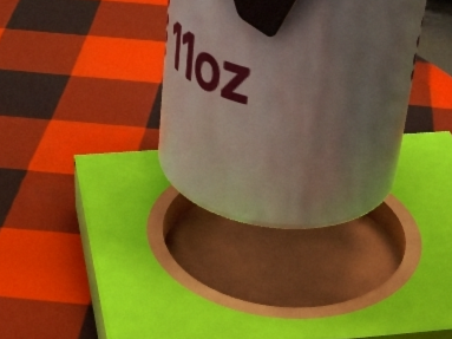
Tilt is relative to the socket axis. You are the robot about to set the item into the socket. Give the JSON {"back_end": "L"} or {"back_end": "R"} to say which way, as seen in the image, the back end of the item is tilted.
{"back_end": "R"}
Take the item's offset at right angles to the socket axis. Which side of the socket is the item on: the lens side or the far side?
the far side
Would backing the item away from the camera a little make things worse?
Yes
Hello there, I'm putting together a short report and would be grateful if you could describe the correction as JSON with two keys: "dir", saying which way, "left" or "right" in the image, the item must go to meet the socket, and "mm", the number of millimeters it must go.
{"dir": "right", "mm": 4.5}
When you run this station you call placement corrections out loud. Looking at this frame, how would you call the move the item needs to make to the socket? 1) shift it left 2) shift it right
2
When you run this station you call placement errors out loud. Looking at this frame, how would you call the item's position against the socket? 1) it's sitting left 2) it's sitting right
1
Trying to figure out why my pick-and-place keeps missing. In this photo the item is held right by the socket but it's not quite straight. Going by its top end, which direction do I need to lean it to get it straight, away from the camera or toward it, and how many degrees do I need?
Toward the camera, 2°
